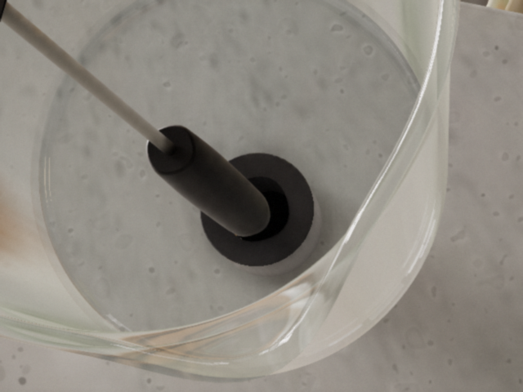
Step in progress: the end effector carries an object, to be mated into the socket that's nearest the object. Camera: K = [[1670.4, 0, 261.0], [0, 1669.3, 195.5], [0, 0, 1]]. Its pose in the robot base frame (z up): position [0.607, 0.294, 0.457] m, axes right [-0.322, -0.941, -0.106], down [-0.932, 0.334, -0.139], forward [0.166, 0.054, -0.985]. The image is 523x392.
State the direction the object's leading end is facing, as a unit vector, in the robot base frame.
[-0.08, -0.08, -0.99]
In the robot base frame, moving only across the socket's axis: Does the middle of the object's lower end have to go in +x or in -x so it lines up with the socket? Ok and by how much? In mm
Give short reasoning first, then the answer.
Move right ≈ 1.7 mm, along [-0.32, -0.95, 0.00]
Move down in the image ≈ -1.8 mm, along [-0.95, 0.32, 0.00]
x: 1.7 × -0.32 + -1.8 × -0.95 = 1.2 mm
Answer: +x, 1.2 mm
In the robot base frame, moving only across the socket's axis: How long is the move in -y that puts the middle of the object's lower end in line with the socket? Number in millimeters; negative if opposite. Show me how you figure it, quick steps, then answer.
Move right ≈ 1.7 mm, along [-0.32, -0.95, 0.00]
Move down in the image ≈ -1.8 mm, along [-0.95, 0.32, 0.00]
y: 1.7 × -0.95 + -1.8 × 0.32 = -2.2 mm
Answer: 2.2
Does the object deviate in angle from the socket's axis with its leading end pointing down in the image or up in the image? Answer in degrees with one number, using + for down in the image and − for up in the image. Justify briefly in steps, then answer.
Leading end at (248, 214)
50 mm back along its center line: (201, 175)
If it were straight, that would be at (223, 186)
The difference has a component of 11.6 px up in the image
At about 4.37 px/mm, that's 11.6 / 4.37 = 2.7 mm
Its tail end leans asin(2.7 / 50) = 3° that way, so its leading end points down in the image
Answer: 3
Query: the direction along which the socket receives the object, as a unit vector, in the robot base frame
[0.00, 0.00, -1.00]
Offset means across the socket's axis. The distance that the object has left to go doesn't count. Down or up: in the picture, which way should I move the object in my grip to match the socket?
up
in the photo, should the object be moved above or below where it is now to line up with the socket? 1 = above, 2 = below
1
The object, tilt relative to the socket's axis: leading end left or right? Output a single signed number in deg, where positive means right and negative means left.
6
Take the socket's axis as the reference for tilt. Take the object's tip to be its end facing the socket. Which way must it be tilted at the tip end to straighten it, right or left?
left
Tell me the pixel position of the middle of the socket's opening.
(256, 208)
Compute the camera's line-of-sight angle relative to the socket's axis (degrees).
10°
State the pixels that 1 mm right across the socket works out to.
3.9
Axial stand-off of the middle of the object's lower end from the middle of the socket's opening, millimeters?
Unclear from nearly end-on: about 0 to 12 mm. A side view would help.
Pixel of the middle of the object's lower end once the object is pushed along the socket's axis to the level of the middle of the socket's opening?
(249, 216)
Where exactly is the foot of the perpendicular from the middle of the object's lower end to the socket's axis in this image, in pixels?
(255, 207)
